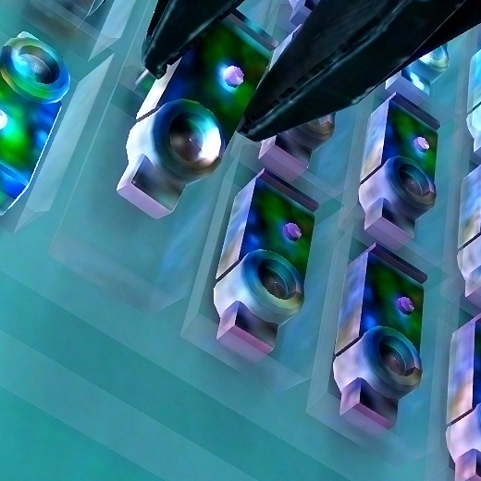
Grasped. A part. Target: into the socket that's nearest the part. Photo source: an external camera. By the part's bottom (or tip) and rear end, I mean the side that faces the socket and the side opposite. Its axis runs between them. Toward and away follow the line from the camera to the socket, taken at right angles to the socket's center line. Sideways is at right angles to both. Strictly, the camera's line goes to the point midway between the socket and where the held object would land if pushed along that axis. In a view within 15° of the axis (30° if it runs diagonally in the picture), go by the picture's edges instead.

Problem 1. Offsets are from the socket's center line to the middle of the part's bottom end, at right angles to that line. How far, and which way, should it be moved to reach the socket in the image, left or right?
3 mm right
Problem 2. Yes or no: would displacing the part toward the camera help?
Yes
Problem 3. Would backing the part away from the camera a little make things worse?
Yes
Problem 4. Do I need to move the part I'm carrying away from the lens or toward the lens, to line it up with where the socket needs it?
I need to move it toward the lens.
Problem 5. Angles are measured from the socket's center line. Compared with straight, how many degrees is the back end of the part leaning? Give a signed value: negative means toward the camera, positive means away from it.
-21°
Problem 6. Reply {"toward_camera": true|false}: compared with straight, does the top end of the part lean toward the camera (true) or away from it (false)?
{"toward_camera": true}
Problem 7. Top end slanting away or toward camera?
toward
